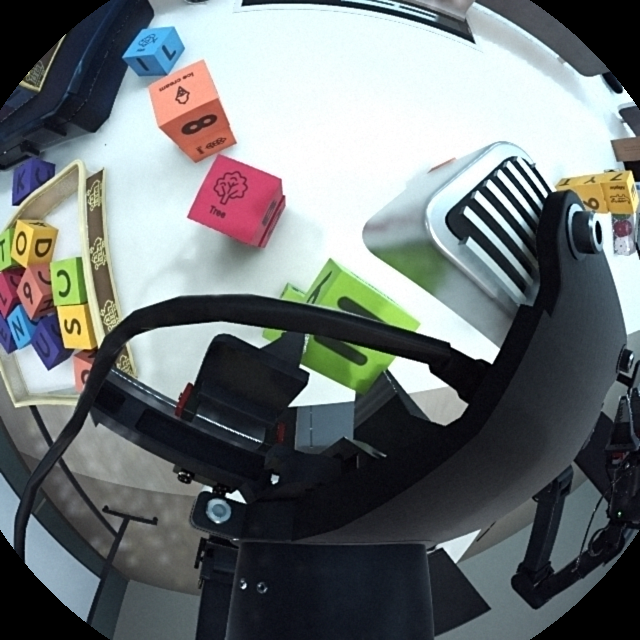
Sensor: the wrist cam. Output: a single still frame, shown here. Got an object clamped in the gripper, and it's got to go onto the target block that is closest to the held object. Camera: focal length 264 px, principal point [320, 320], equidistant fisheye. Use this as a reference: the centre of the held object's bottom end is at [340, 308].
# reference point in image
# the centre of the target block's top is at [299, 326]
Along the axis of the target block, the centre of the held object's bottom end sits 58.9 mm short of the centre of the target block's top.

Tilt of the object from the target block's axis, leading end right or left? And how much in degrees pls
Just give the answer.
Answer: 3 degrees right
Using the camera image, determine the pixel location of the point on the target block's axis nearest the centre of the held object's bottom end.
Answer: [303, 350]
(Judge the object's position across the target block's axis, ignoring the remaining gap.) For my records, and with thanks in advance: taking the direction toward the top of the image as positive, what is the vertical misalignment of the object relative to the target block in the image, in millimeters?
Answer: +28 mm
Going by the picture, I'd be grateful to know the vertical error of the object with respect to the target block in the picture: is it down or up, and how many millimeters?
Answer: Up, 28 mm
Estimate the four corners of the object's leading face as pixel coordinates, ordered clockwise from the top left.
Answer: [329, 256], [390, 297], [349, 354], [288, 321]
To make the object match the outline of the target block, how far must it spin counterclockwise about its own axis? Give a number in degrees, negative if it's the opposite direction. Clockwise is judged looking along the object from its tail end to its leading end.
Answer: 1
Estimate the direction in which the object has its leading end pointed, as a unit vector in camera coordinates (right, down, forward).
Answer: [-0.08, -0.35, 0.94]
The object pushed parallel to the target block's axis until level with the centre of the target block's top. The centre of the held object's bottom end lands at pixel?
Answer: [327, 294]
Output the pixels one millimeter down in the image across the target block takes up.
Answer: 1.1
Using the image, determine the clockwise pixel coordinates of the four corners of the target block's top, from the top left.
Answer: [288, 288], [337, 315], [309, 361], [261, 336]
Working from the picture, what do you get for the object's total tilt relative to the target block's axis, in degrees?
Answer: 6
